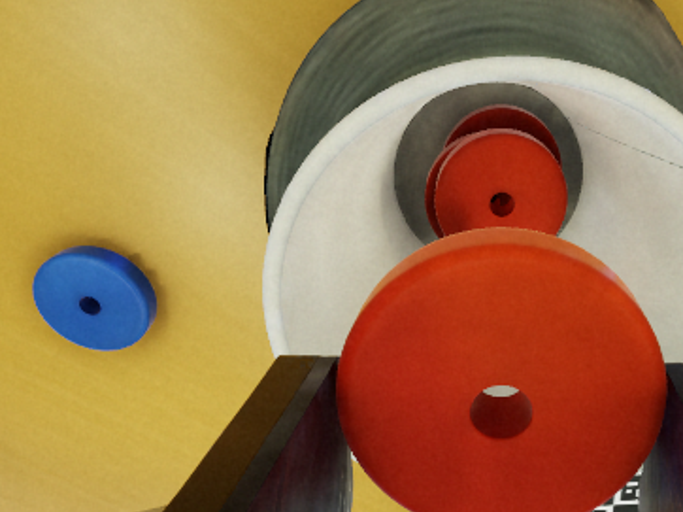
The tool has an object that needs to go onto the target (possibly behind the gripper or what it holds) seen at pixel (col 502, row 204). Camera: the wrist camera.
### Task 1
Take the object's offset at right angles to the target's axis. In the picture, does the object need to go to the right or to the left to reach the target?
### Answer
It needs to go to the right.
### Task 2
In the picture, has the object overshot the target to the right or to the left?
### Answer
It has overshot to the left.
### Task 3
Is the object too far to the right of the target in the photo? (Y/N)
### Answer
N
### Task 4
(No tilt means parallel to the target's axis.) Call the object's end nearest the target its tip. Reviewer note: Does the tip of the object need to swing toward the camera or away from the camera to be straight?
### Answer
The tip needs to swing 5° toward the camera.
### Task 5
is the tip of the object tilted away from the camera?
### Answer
yes
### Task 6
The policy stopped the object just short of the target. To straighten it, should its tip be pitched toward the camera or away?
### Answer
Its tip should be pitched toward the camera.
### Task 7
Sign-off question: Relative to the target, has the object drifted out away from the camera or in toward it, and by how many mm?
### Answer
In toward the camera, 12 mm
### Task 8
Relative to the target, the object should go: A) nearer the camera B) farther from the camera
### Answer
B
